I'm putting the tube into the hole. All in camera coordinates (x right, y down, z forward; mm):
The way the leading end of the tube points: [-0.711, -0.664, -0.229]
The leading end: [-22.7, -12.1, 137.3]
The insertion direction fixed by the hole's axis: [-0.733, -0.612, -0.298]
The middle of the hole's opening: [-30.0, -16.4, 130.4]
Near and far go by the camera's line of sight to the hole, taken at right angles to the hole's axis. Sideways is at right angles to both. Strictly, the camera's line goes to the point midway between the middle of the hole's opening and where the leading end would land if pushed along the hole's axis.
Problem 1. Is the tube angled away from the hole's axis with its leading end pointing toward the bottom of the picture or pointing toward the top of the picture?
up
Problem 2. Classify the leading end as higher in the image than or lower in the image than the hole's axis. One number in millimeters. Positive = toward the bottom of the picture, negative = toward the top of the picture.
-1.5
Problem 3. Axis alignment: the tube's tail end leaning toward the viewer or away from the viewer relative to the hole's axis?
toward
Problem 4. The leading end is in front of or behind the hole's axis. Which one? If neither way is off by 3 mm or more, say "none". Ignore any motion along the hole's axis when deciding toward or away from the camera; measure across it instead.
behind
